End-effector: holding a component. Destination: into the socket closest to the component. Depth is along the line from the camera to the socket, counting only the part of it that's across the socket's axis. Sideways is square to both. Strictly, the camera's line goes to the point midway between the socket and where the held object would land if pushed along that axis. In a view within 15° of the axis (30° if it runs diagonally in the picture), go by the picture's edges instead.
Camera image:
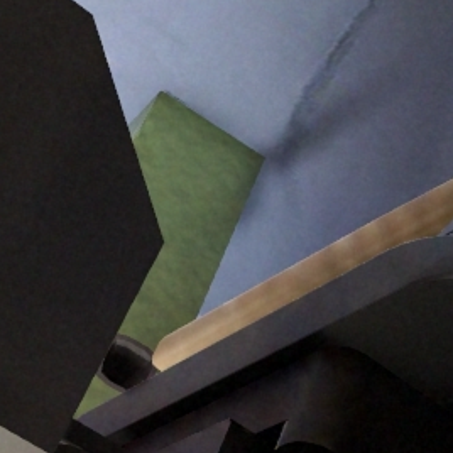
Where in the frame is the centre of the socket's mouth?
(127, 365)
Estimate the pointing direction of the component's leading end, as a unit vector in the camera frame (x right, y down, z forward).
[-0.67, 0.38, 0.64]
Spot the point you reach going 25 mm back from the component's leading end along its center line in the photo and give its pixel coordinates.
(241, 319)
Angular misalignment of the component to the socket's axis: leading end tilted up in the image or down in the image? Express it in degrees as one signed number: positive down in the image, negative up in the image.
-5
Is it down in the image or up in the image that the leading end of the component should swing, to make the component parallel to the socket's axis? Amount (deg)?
Down, 5°
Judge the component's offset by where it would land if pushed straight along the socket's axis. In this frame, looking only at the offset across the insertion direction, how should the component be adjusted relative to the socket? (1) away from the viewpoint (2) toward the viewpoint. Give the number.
2
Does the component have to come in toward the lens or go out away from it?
in
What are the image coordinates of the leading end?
(167, 358)
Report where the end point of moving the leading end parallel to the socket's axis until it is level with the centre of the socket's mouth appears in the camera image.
(143, 378)
